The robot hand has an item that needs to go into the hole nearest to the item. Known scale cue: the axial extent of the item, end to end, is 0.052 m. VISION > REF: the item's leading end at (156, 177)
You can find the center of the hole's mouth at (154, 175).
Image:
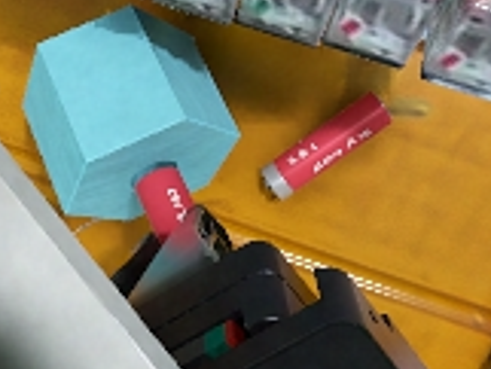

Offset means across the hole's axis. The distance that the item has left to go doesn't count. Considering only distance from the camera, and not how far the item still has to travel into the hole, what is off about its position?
It is too close to the camera
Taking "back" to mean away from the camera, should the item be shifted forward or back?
back
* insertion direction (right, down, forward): [-0.42, -0.84, 0.33]
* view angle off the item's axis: 67°
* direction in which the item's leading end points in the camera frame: [-0.43, -0.85, 0.31]
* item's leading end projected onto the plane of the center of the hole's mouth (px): (149, 163)
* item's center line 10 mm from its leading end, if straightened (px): (168, 206)
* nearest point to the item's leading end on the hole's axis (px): (160, 189)
